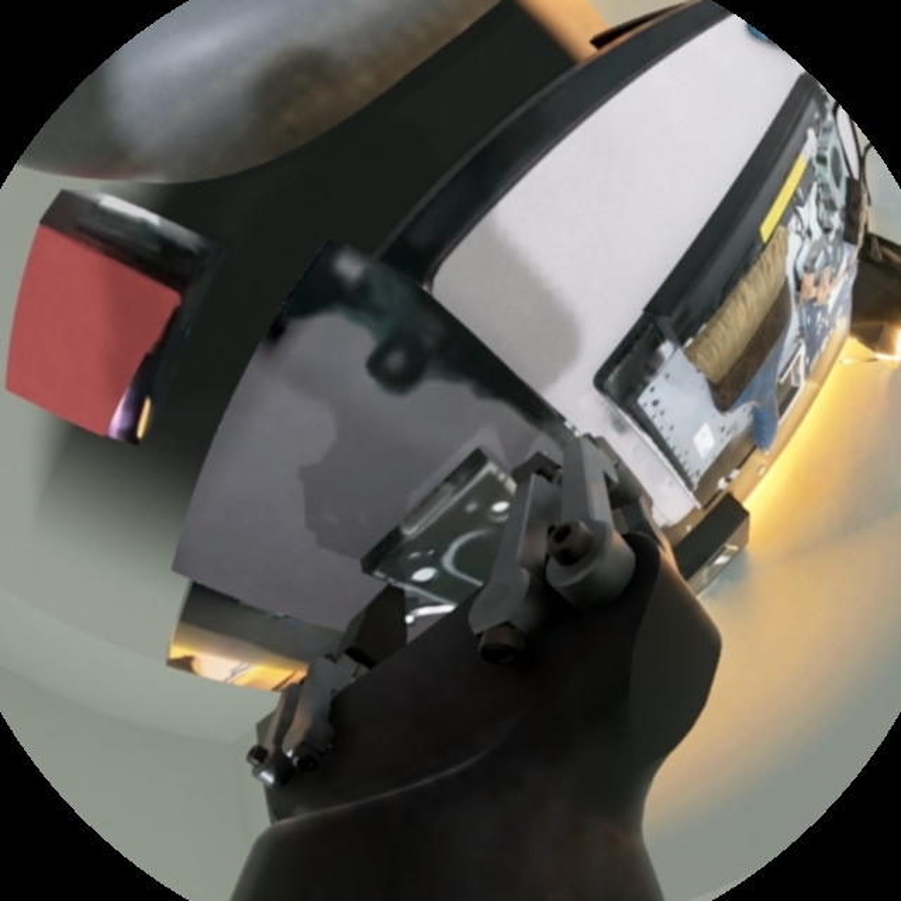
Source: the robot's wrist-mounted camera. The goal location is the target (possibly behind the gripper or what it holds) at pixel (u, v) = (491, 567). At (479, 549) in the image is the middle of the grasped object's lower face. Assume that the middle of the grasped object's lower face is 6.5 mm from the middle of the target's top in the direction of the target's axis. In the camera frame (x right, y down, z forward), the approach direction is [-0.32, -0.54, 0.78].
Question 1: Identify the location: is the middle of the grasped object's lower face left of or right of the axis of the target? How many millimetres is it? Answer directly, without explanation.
1.1 mm left

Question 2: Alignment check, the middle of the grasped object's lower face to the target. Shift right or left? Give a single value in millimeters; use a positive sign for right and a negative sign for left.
1.1

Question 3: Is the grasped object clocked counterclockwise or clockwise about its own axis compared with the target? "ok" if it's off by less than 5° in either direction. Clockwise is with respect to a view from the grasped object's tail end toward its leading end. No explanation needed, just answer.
ok

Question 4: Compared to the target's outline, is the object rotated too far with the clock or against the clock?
with

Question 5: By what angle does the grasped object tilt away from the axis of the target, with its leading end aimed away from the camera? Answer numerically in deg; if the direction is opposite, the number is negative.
5

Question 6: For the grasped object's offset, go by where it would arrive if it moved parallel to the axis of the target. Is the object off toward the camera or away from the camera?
toward the camera

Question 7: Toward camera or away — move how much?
31.5 mm away from the camera.

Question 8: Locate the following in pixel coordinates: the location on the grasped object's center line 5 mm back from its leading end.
(483, 556)

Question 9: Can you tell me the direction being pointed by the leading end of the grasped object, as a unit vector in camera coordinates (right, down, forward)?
[-0.33, -0.46, 0.83]

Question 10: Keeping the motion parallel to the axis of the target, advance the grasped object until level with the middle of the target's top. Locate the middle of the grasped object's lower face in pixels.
(474, 539)

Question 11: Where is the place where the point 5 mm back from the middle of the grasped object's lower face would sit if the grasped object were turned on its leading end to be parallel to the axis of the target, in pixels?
(483, 556)

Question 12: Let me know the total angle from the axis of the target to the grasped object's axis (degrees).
5

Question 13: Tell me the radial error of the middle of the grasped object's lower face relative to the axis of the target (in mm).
31.5
